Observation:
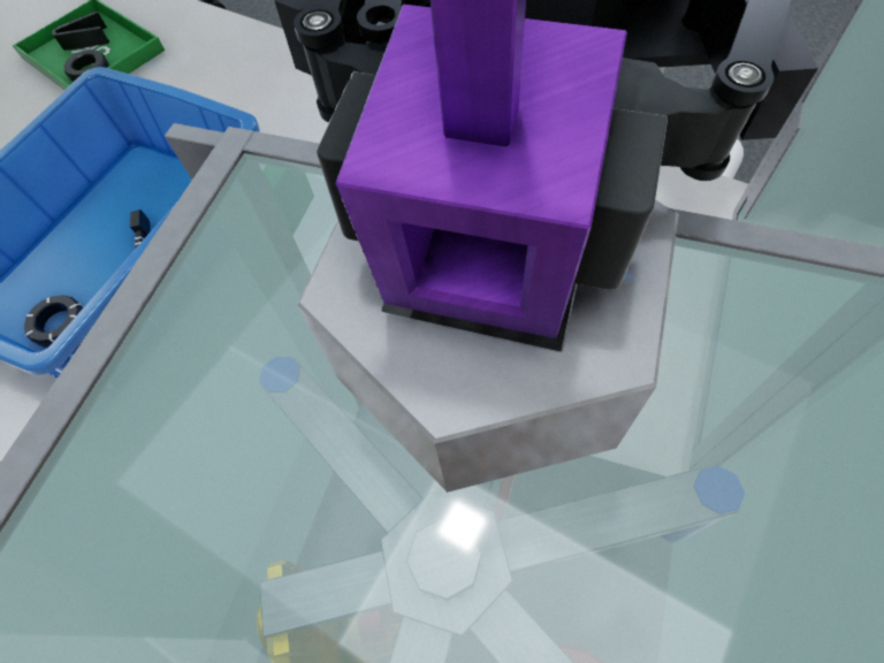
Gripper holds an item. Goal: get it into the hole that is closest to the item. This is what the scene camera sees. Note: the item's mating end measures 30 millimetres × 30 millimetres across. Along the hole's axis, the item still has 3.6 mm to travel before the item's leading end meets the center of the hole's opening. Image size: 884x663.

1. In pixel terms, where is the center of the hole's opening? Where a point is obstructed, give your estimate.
[491, 256]

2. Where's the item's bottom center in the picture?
[486, 244]

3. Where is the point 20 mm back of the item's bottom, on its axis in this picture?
[486, 174]

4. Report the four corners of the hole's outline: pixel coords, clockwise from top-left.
[433, 178], [594, 206], [562, 352], [380, 311]

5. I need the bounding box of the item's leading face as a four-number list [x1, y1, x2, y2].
[382, 163, 585, 339]

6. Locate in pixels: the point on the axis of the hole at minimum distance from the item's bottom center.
[491, 244]

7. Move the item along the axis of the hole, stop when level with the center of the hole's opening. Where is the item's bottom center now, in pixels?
[486, 256]

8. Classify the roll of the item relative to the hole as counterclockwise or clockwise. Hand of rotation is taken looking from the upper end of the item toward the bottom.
Counterclockwise

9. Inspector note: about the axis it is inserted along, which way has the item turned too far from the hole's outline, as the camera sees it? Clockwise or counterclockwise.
counterclockwise

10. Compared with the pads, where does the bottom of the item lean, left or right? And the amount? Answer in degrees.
0°

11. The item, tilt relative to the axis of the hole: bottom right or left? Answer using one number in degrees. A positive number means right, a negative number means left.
0

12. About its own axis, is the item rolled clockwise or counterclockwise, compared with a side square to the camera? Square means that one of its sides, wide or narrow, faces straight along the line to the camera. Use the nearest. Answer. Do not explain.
Clockwise

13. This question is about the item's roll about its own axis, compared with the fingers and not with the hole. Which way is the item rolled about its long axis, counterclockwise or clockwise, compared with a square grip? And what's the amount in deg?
0°

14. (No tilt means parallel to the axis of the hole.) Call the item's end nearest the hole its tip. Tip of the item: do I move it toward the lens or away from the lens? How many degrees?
Toward the lens, 7°

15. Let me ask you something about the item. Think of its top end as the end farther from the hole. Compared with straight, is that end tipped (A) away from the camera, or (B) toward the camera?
B
